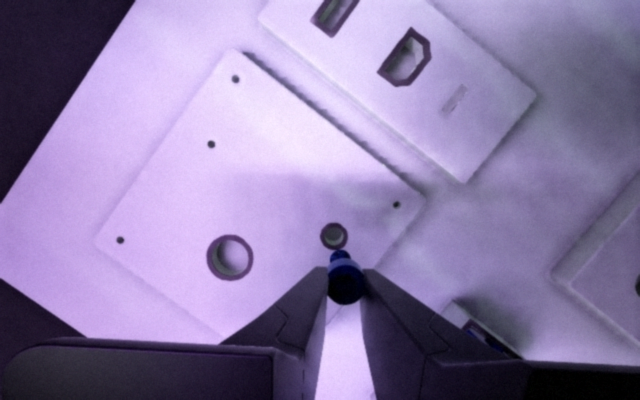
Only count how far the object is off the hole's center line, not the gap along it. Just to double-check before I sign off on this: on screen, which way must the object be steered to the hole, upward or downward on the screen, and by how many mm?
Upward, 4 mm
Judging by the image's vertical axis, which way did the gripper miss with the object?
Down
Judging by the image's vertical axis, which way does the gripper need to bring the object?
Up
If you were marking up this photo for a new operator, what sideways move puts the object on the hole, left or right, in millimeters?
Left, 2 mm
